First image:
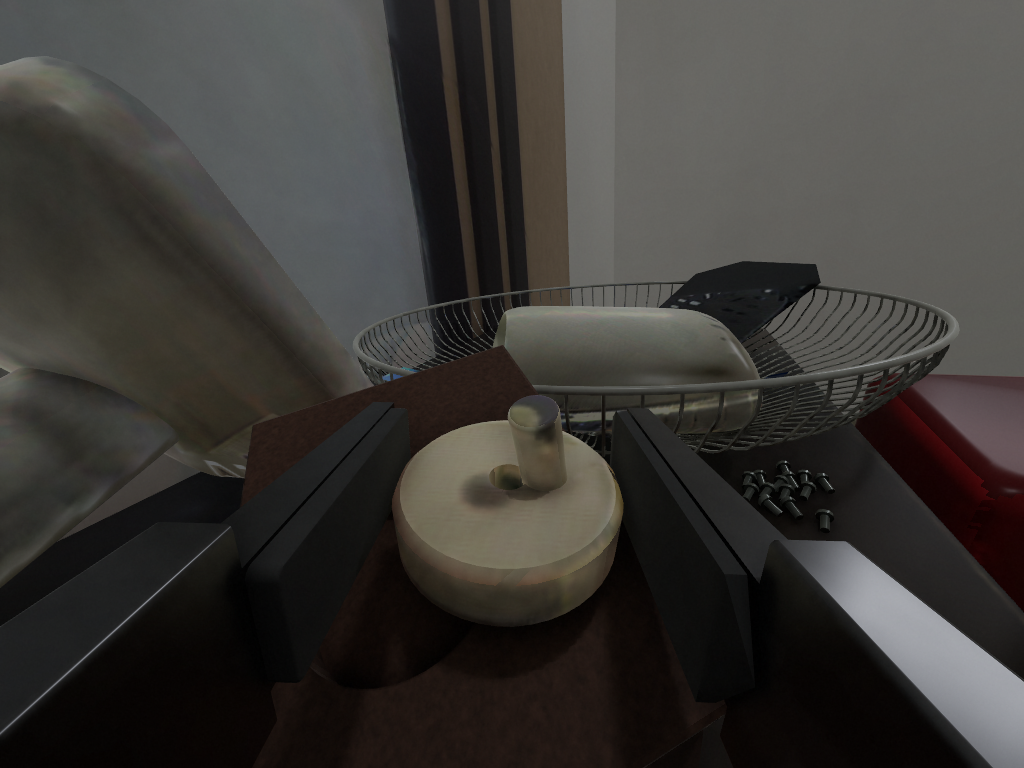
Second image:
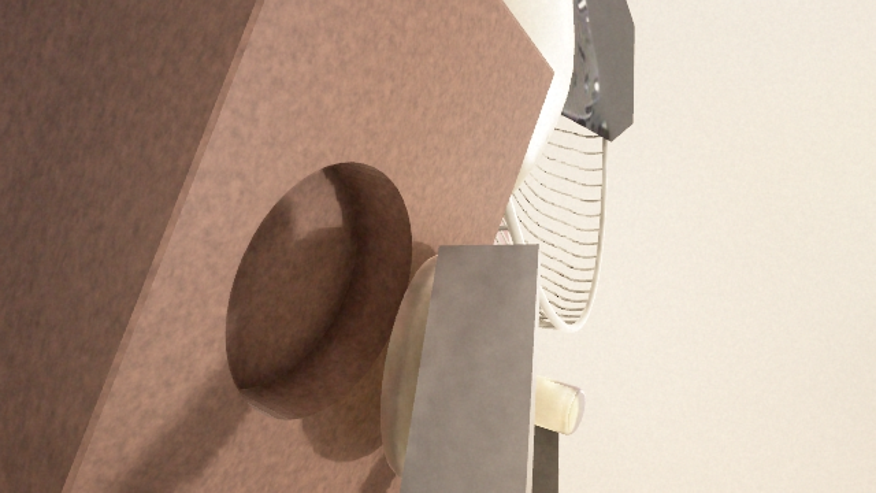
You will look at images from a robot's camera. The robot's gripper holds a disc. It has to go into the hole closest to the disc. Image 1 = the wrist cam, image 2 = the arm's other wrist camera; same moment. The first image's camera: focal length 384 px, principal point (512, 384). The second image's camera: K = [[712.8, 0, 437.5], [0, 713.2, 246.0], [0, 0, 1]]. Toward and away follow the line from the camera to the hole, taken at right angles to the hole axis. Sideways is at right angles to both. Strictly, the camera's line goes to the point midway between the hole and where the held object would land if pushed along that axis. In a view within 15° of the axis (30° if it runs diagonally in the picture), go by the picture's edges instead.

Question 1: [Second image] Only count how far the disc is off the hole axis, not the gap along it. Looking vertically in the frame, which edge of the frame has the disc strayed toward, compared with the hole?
The bottom edge
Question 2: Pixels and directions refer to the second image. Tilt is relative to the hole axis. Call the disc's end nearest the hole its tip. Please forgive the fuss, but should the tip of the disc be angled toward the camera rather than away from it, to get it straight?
No
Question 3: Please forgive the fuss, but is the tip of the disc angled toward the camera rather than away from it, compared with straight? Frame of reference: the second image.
Yes
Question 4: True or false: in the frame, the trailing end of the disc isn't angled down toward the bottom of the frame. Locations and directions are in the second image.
True
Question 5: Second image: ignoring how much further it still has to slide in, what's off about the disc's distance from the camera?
it's too far
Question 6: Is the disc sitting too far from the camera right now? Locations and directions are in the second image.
Yes
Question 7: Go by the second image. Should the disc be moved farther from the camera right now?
No
